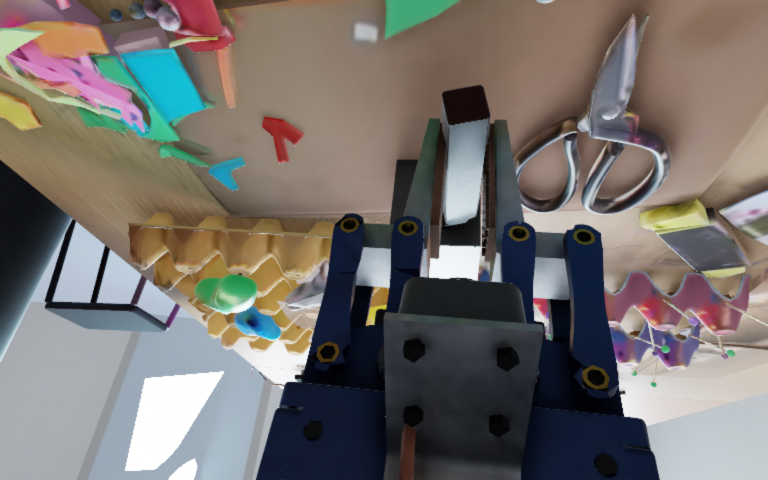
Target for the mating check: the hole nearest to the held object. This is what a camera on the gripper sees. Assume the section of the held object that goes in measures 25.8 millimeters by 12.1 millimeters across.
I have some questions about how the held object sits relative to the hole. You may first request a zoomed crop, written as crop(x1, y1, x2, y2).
crop(390, 60, 600, 270)
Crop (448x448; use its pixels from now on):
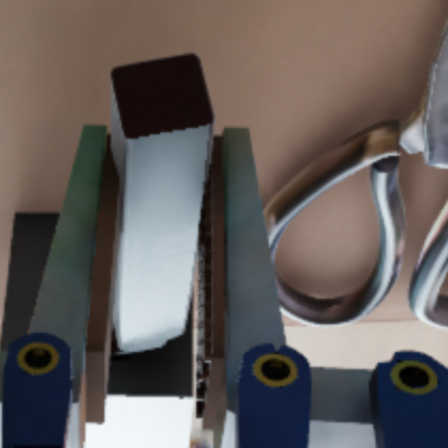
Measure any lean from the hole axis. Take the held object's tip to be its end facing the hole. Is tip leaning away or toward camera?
away
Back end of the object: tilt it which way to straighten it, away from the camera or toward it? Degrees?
Away from the camera, 17°
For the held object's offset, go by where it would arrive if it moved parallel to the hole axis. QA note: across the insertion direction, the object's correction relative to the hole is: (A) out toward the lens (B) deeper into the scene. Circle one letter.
B
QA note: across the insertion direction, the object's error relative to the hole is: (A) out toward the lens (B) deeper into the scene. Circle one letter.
A
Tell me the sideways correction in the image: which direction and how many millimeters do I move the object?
Left, 15 mm
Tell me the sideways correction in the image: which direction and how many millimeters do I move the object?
Left, 15 mm
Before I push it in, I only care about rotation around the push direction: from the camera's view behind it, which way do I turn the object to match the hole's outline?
Clockwise
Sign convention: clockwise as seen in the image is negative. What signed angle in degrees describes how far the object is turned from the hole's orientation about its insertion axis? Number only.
13
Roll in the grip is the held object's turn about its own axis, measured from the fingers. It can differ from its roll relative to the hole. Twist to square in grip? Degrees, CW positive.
+15°
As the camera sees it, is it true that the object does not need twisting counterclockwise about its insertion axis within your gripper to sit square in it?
Yes
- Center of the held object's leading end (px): [134, 332]
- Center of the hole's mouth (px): [80, 336]
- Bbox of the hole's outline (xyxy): [26, 313, 132, 361]
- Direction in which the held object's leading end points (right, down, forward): [0.13, 0.23, 0.96]
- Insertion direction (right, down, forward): [0.13, 0.50, 0.86]
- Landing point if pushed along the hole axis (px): [134, 338]
